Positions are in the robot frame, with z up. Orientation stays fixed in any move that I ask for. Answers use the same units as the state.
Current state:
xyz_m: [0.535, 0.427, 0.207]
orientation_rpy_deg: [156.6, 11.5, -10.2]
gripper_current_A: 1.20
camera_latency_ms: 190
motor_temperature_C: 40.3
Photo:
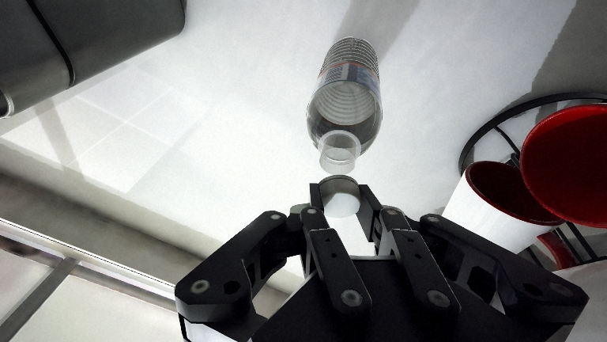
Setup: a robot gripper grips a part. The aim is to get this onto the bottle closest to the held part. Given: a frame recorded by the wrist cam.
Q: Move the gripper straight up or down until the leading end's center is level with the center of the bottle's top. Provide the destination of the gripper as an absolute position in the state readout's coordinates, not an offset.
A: [0.535, 0.427, 0.180]
